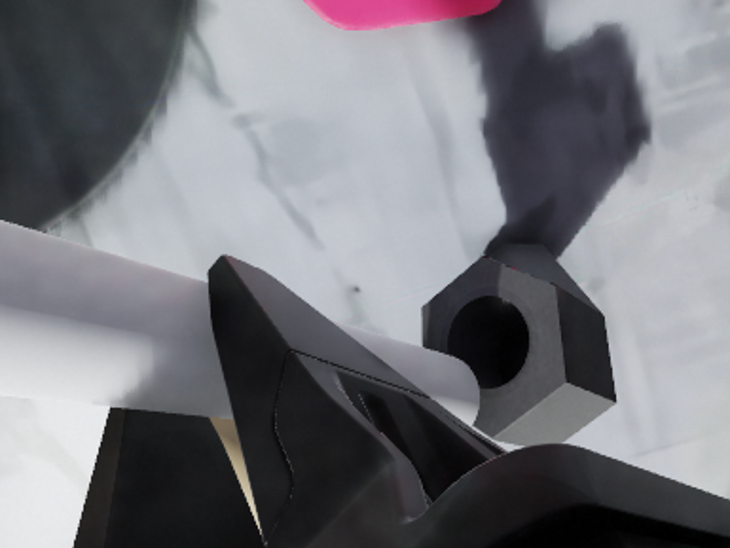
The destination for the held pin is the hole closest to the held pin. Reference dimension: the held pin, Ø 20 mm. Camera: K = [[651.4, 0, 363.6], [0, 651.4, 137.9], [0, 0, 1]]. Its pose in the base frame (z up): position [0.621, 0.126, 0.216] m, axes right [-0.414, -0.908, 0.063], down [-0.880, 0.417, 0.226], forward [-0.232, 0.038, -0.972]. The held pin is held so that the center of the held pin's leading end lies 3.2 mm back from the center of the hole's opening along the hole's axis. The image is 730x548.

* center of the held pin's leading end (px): [444, 397]
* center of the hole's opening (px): [486, 341]
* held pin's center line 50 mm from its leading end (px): [319, 371]
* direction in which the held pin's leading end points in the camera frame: [0.58, 0.39, 0.72]
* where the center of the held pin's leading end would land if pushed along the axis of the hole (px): [450, 399]
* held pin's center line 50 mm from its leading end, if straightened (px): [313, 361]
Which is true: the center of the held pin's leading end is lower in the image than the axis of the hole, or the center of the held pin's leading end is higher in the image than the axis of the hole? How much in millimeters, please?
lower, 16.3 mm
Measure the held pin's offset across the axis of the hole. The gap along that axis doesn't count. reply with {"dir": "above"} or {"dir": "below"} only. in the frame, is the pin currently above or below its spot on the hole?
{"dir": "below"}
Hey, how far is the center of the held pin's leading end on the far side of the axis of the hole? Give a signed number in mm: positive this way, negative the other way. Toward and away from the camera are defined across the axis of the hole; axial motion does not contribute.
5.6
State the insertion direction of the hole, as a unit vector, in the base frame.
[-0.77, -0.35, -0.53]
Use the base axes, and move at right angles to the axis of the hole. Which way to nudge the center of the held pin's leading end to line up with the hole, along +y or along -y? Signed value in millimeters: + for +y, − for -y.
-14.4
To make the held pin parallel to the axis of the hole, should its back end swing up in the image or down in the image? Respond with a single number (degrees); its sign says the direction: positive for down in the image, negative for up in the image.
-2
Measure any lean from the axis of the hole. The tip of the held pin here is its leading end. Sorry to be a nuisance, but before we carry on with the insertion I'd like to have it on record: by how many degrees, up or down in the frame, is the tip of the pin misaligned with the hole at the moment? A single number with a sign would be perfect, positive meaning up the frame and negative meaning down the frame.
+2°
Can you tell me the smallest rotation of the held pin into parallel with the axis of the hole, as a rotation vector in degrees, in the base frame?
[-1, 3, 0]
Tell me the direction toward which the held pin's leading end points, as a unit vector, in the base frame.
[-0.75, -0.34, -0.58]
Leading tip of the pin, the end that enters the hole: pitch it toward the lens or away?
Toward the lens
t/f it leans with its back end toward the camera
true
